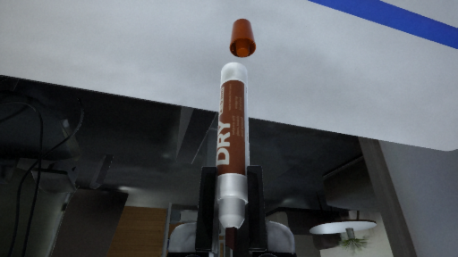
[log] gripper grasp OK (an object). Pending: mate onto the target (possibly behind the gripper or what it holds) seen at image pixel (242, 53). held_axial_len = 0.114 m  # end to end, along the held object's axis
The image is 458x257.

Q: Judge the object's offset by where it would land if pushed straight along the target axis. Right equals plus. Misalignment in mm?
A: -6.4 mm

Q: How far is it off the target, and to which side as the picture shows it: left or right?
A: 6.4 mm to the left

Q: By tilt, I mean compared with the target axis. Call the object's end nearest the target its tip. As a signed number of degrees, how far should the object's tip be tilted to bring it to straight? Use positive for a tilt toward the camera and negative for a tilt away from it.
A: +6°

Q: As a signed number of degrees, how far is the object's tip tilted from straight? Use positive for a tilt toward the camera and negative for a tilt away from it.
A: -6°

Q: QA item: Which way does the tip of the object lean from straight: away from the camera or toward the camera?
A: The tip leans 6° away from the camera.

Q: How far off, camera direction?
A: 2.1 mm too far from the camera.
